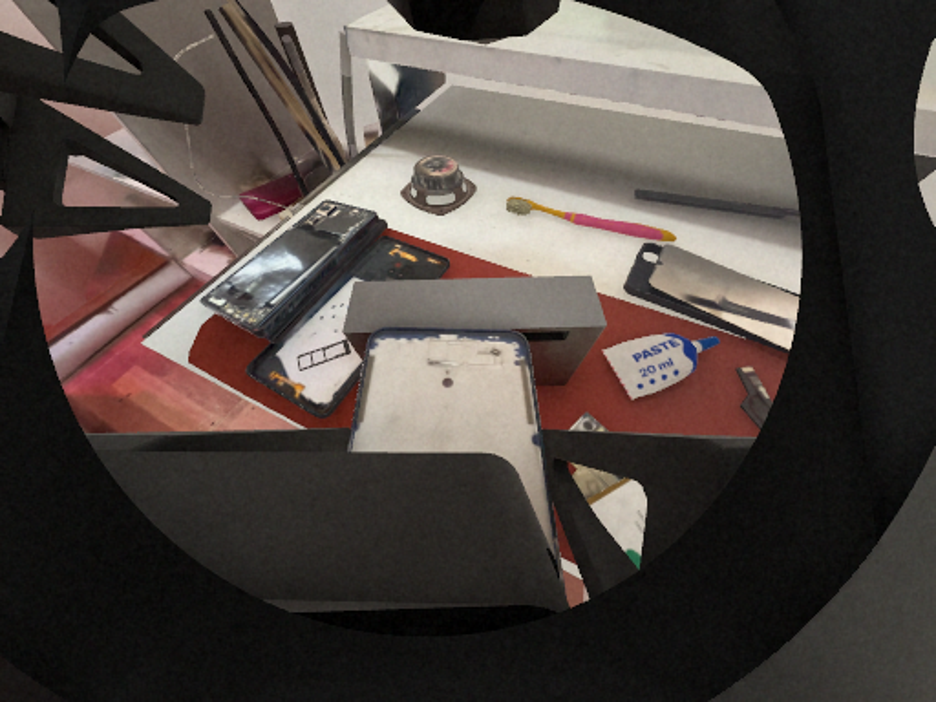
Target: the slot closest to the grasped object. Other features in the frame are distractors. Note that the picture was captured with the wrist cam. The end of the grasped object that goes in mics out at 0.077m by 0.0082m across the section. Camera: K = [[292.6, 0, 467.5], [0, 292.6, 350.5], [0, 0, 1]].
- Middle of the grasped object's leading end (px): (449, 332)
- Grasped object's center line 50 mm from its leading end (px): (448, 432)
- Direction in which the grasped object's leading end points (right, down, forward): [-0.02, -0.86, 0.51]
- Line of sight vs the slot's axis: 58°
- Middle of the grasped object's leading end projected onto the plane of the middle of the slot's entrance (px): (449, 321)
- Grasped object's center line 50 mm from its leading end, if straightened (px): (448, 432)
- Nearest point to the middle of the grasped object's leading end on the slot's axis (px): (498, 347)

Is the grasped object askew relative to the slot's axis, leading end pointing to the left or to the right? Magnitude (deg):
0°

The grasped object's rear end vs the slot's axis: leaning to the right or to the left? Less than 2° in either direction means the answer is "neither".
neither

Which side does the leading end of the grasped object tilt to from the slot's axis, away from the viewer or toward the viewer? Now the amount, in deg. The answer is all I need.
Away, 1°

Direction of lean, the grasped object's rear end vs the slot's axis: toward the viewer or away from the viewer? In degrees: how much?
Toward, 1°

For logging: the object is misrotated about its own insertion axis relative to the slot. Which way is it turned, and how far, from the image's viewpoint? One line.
clockwise 5 degrees

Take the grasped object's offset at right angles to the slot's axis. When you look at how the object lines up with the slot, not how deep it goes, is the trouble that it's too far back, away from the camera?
No

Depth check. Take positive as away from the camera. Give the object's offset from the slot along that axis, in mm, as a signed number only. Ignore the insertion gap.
-17.0

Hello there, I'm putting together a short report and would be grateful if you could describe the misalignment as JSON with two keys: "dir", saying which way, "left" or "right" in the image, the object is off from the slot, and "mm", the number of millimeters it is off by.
{"dir": "left", "mm": 25.2}

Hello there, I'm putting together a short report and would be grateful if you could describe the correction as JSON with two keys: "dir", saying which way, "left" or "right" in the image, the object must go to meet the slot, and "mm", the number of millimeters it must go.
{"dir": "right", "mm": 25.2}
